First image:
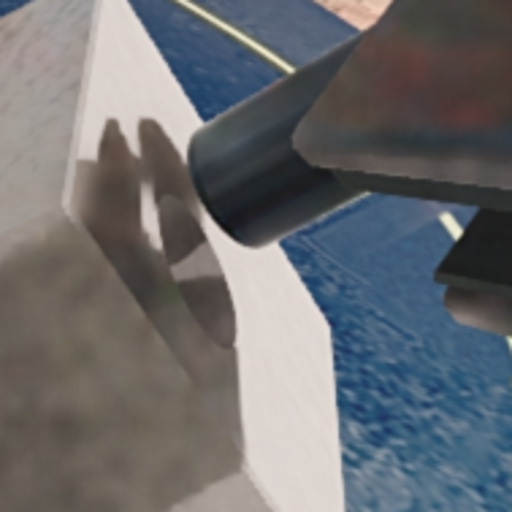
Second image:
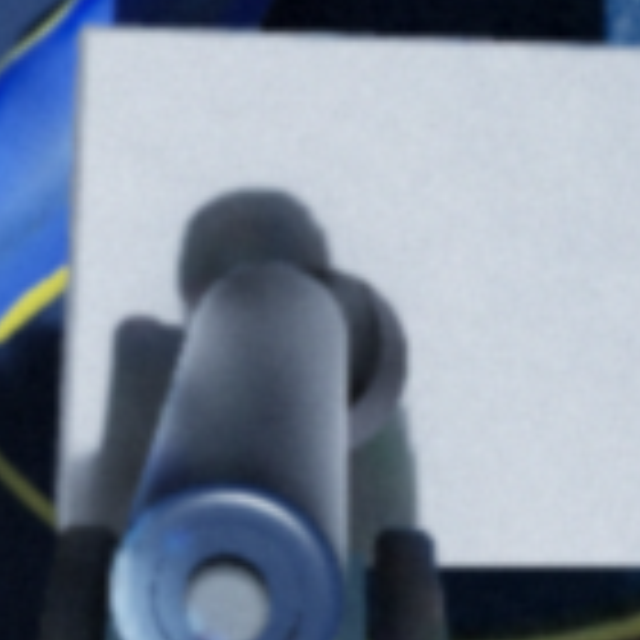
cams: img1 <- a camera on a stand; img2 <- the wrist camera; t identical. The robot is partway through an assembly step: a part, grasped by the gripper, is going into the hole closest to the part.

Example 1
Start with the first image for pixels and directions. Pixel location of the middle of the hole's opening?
(198, 270)

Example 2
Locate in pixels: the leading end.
(227, 189)

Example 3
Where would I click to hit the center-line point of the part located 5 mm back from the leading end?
(265, 168)

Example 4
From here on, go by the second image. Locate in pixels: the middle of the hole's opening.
(318, 361)

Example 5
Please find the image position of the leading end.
(269, 337)

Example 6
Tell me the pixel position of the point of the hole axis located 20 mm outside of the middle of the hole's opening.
(361, 403)

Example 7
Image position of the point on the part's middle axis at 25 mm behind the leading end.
(251, 444)

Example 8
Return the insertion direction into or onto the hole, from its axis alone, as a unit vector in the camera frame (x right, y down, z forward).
[-0.12, 0.11, 0.99]

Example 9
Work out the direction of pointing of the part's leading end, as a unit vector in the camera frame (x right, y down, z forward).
[0.07, -0.05, 1.00]

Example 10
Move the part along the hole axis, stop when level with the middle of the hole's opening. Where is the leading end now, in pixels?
(259, 327)

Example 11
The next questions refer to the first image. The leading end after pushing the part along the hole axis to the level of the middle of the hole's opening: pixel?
(172, 213)

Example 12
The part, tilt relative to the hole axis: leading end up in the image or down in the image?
down

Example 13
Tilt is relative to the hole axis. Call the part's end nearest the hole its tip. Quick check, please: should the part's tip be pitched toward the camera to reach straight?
Yes

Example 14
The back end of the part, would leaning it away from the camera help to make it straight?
Yes

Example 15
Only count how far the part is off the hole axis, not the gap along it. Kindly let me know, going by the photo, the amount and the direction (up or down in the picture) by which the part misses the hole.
Up, 6.5 mm

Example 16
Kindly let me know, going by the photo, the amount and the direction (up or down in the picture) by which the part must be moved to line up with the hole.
Down, 6.5 mm
